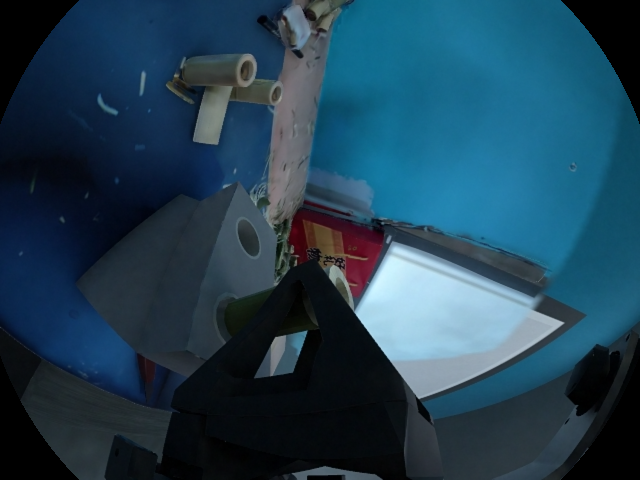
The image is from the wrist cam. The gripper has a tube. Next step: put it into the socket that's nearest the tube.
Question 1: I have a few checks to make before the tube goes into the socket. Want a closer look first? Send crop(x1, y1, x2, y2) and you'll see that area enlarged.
crop(130, 230, 370, 470)
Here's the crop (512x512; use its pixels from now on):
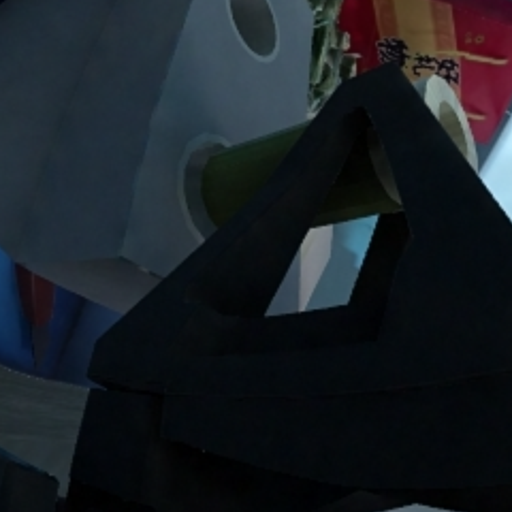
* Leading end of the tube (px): (236, 194)
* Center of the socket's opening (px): (222, 196)
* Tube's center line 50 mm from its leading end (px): (396, 151)
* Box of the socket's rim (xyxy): [184, 141, 255, 252]
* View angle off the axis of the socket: 53 degrees
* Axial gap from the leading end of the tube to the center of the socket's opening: 4.9 mm
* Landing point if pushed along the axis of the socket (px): (222, 197)
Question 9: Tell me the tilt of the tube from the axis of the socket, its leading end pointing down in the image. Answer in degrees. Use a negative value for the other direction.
1
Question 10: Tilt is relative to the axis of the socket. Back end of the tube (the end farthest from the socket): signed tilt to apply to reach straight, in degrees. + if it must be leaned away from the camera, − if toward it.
8°
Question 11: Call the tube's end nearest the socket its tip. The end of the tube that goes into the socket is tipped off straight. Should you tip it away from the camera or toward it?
toward
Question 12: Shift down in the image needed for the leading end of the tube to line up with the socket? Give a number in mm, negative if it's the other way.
-0.3
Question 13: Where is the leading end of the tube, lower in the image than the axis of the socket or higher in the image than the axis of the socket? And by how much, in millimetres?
Lower, 0.3 mm
